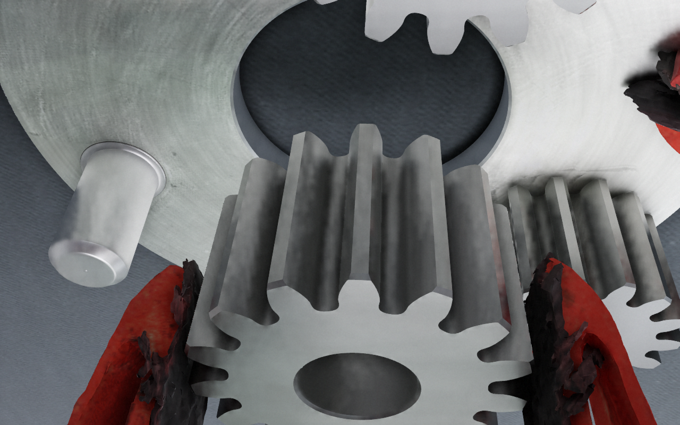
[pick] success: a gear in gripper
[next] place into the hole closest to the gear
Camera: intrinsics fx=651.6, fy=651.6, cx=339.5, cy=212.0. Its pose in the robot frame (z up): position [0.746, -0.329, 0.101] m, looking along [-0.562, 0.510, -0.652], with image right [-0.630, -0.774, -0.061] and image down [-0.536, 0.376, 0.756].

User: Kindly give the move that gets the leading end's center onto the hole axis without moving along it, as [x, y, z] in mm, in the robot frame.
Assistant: [-2.5, 2.2, 0.0]
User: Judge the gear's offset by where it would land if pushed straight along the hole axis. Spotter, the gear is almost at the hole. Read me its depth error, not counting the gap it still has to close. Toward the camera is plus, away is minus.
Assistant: +3 mm
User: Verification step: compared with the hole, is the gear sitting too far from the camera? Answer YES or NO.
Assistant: NO
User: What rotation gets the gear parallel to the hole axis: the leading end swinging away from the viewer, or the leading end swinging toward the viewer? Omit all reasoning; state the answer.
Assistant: Toward
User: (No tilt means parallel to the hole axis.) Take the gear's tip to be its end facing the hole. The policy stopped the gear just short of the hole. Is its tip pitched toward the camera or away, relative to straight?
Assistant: Its tip is pitched away from the camera.
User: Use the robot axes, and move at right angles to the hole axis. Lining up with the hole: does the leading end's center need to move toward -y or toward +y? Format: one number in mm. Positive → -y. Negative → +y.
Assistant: -2
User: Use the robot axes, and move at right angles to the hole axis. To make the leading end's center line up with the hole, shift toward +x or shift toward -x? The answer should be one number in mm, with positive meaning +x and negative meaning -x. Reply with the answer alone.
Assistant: -2
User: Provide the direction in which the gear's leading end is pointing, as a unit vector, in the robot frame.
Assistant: [-0.06, 0.05, -1.00]
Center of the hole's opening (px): (368, 114)
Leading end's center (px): (363, 236)
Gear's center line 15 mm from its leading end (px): (360, 317)
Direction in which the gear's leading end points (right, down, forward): [0.06, -0.70, 0.71]
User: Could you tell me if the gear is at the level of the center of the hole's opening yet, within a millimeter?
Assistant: No
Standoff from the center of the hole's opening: 31 mm
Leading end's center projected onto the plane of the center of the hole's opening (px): (370, 100)
